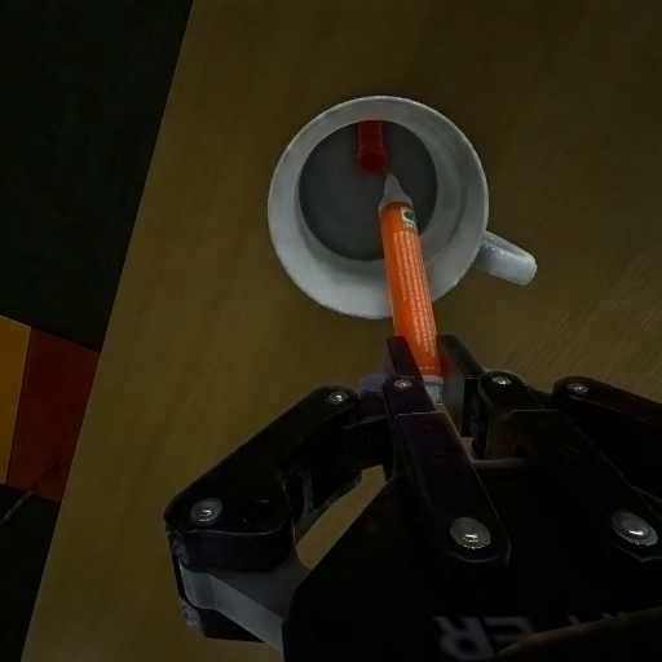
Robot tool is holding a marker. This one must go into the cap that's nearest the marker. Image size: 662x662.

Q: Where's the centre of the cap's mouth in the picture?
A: (372, 162)
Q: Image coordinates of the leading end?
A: (390, 174)
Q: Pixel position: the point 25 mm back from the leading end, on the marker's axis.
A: (395, 207)
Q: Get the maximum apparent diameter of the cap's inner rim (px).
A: 24
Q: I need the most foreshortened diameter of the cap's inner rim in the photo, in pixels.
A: 18
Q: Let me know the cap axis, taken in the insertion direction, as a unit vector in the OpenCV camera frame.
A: [-0.02, -0.91, 0.42]
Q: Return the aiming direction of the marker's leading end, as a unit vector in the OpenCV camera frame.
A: [-0.03, -0.83, 0.55]
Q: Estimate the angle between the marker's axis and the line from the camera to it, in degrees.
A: 38.0
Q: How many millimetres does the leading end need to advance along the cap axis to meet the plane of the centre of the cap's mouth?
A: 8.6 mm
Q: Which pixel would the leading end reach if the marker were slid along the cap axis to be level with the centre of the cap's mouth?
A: (388, 162)
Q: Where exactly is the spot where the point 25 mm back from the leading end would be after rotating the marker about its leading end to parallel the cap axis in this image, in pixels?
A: (394, 212)
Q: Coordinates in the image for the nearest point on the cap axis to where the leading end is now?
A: (373, 174)
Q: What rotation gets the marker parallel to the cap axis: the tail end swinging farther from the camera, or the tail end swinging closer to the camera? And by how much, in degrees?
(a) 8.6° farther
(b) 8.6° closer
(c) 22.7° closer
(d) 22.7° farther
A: a
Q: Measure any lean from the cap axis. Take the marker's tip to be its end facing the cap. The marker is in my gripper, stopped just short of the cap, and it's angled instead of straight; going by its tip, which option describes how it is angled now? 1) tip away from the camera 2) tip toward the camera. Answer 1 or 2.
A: 1
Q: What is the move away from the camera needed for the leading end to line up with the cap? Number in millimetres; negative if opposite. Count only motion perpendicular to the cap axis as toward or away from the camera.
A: -1.5
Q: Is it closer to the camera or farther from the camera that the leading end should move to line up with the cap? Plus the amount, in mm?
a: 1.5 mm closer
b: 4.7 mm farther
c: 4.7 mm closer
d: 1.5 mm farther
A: a
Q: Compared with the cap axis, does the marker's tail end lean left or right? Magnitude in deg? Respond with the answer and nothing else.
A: 1.9° right
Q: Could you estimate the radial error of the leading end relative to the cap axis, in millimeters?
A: 8.8
